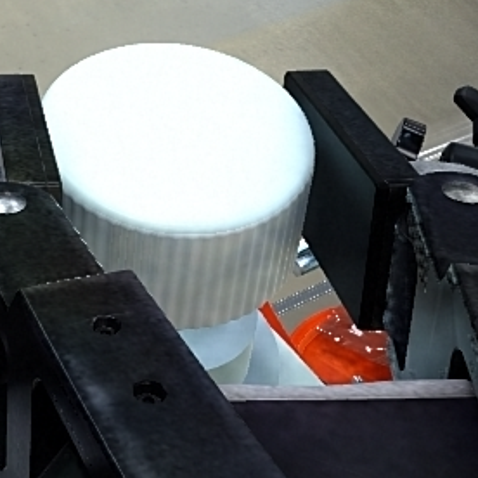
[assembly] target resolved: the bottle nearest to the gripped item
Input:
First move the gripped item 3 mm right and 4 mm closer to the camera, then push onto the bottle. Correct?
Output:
Not yet. That move goes the wrong way. Swing the gripped item's back end 2.7° farther from the camera, pivoting on its bottom. Shift the gripped item 3 mm right and 4 mm farther from the camera. Then guide it straight on.
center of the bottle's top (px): (172, 301)
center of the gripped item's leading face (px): (162, 221)
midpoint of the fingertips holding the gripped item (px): (151, 128)
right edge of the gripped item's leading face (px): (298, 243)
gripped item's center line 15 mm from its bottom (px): (169, 152)
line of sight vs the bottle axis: 40.9°
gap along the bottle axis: 23 mm
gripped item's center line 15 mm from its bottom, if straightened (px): (171, 149)
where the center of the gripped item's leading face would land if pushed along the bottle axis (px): (151, 317)
